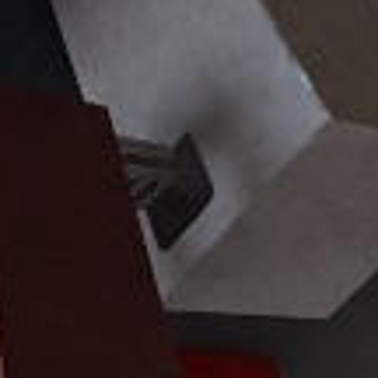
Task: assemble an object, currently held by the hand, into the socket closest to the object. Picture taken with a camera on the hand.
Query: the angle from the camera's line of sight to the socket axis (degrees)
50 degrees

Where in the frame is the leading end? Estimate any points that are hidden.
[158, 178]

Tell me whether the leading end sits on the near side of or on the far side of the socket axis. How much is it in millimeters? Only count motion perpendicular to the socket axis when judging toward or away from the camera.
far side, 2 mm

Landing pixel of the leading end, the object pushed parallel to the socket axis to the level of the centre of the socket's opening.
[170, 180]

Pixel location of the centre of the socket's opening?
[175, 192]

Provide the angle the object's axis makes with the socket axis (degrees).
0 degrees
